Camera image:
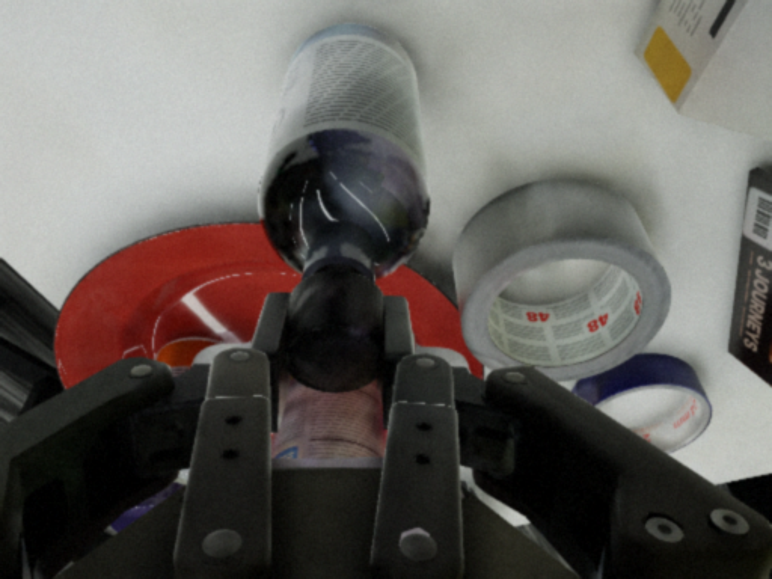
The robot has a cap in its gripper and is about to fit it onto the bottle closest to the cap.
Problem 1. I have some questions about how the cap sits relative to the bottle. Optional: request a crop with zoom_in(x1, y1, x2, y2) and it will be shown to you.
zoom_in(200, 190, 440, 430)
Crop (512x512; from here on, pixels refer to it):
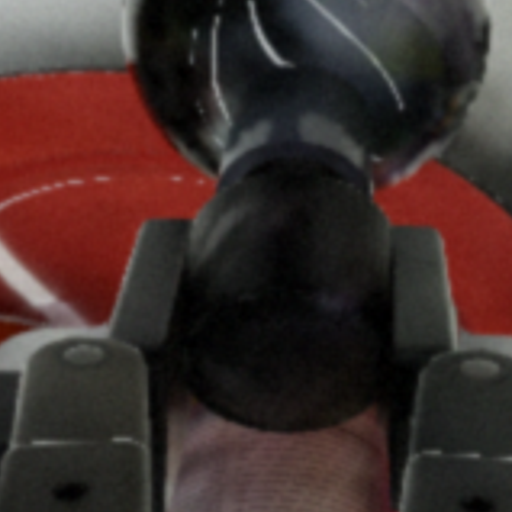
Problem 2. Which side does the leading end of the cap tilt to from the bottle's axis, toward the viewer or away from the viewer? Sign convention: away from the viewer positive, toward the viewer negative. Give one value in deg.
+1
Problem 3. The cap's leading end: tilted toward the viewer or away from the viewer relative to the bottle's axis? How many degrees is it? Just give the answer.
1 degree away
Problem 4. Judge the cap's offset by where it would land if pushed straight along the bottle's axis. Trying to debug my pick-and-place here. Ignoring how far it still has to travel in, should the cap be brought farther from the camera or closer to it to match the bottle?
Farther
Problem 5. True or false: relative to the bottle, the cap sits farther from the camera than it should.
False
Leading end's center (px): (292, 248)
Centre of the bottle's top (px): (294, 201)
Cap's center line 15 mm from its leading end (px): (289, 332)
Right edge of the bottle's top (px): (373, 207)
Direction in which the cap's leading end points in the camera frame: [-0.03, -0.66, 0.75]
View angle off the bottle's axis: 42 degrees
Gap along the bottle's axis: 15.9 mm
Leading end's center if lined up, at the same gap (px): (289, 281)
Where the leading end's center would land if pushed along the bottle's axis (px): (298, 168)
